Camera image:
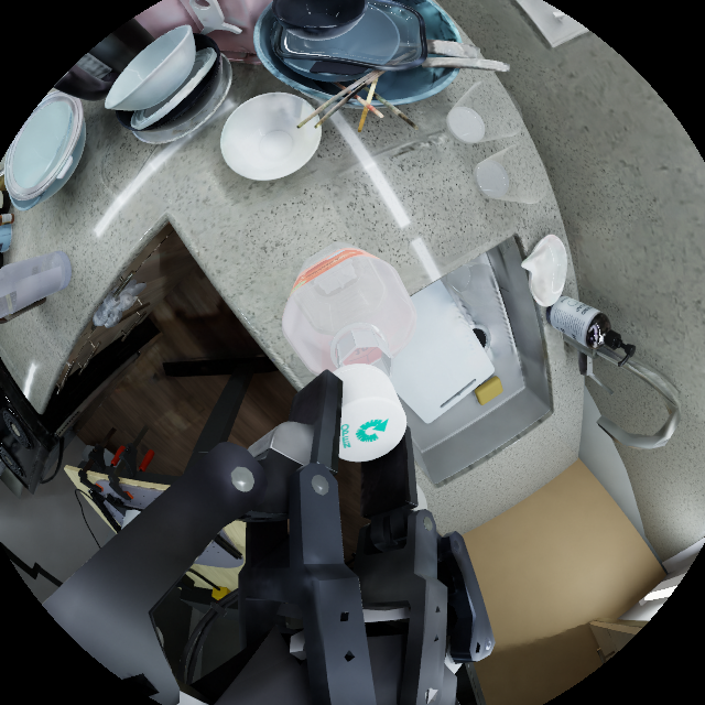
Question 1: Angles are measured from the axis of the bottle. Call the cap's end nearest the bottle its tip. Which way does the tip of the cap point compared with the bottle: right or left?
Left

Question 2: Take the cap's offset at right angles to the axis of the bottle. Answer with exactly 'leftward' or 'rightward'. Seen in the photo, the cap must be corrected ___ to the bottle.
rightward

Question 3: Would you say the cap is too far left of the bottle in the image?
Yes

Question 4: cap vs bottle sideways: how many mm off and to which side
9 mm, left
